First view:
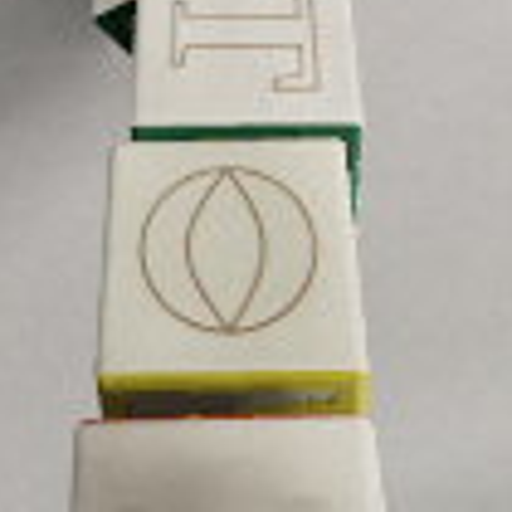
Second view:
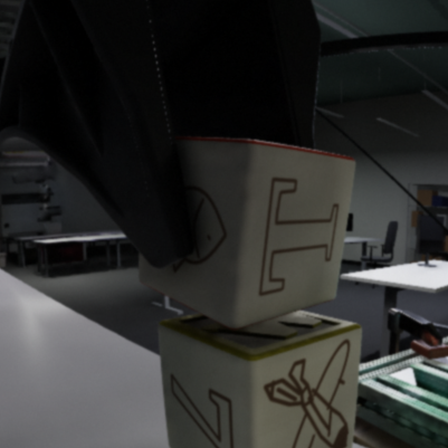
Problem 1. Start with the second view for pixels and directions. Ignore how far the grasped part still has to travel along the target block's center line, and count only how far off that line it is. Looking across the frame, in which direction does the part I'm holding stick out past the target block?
To the left.
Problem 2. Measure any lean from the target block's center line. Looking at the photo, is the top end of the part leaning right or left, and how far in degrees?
Right, 5°
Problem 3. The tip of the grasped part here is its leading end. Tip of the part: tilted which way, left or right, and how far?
5° to the left
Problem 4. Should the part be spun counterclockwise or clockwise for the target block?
Clockwise
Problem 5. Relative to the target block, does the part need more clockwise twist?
Yes.
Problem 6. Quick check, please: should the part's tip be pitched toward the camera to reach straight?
Yes
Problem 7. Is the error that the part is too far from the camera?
Yes
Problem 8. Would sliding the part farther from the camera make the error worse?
Yes
